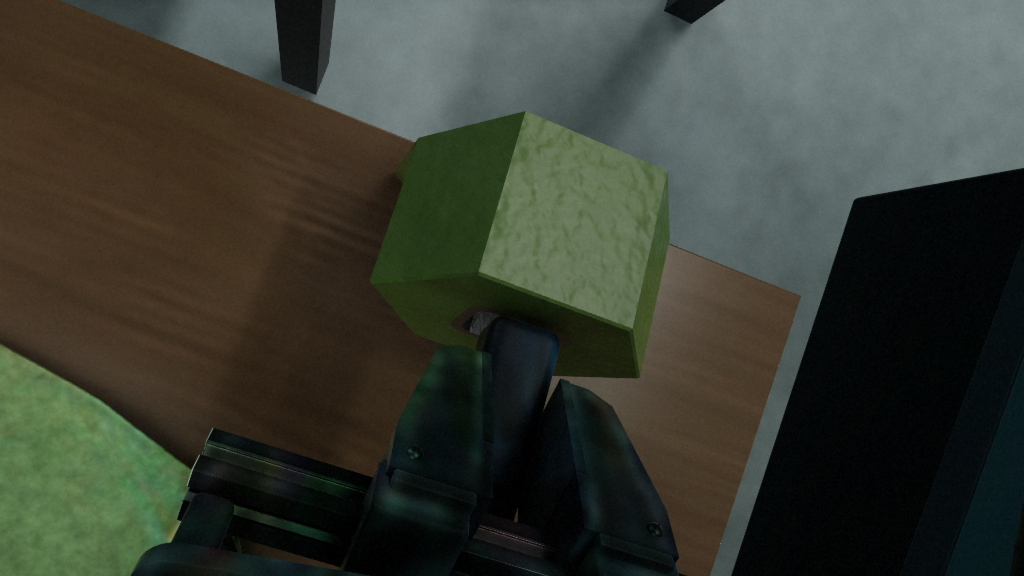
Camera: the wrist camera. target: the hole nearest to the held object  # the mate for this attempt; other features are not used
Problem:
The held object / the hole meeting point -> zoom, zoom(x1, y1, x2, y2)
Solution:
zoom(430, 230, 680, 480)
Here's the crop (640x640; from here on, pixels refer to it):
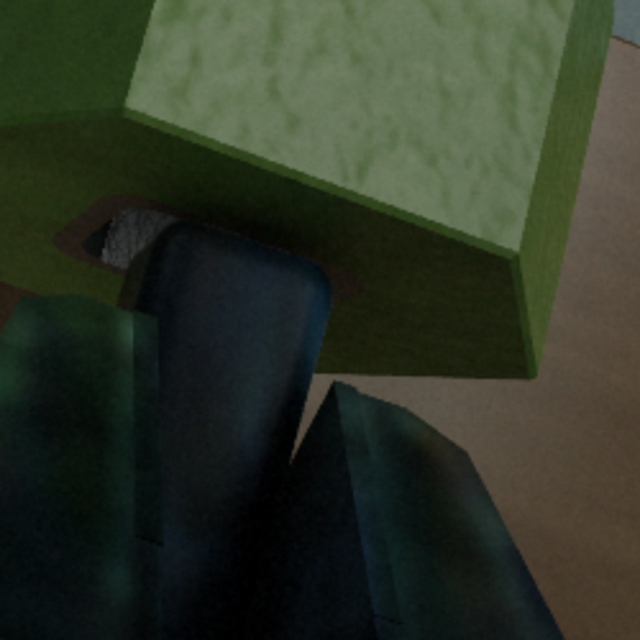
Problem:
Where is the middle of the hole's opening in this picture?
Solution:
[203, 263]
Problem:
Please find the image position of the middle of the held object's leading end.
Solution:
[236, 253]
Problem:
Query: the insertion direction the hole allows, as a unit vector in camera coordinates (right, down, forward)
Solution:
[0.25, -0.91, 0.33]
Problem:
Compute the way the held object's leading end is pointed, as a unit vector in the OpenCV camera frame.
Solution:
[0.26, -0.91, 0.33]
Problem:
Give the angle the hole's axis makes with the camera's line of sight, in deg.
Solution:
73°
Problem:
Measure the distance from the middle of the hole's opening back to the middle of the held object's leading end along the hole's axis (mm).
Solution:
2.2 mm
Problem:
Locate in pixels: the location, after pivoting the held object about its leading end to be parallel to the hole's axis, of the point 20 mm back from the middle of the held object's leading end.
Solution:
[174, 483]
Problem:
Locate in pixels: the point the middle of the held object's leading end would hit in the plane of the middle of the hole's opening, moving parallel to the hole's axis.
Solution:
[242, 229]
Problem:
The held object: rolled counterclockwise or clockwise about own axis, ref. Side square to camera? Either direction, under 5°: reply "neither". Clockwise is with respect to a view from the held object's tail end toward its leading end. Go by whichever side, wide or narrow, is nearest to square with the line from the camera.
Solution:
clockwise
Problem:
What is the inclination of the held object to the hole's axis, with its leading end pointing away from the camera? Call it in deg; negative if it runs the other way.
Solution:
0
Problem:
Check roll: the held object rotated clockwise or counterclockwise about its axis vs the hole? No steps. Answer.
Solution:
counterclockwise
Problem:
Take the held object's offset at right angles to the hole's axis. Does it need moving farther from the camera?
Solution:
Yes.
